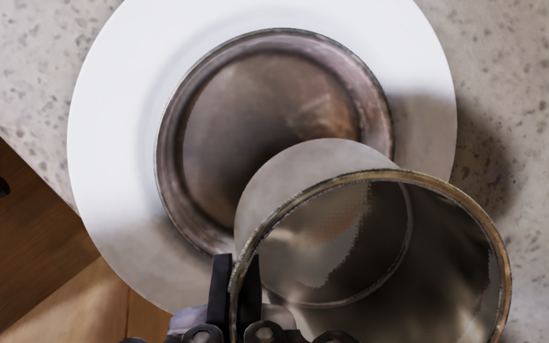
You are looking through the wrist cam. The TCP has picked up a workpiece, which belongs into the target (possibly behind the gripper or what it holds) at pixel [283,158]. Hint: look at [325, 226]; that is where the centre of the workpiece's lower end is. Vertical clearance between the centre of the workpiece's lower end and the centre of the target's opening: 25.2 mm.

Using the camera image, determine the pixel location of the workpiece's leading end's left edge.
[235, 230]

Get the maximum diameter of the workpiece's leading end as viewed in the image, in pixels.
179 px

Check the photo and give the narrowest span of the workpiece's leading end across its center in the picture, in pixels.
164 px

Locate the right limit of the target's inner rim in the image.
[392, 151]

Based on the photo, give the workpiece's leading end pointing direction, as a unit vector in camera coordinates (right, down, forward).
[-0.10, -0.25, 0.96]

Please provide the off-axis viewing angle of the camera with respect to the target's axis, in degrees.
21°

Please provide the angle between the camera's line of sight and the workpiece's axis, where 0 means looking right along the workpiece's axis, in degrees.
25°

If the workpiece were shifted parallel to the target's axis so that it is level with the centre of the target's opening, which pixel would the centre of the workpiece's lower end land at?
[308, 210]

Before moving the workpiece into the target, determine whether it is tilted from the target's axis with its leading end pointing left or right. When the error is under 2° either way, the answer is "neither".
right

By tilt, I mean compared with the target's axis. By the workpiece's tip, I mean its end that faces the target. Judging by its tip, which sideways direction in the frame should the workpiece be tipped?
Left

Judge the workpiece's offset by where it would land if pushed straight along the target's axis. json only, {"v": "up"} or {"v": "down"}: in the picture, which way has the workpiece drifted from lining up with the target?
{"v": "down"}

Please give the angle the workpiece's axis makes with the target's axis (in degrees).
9°
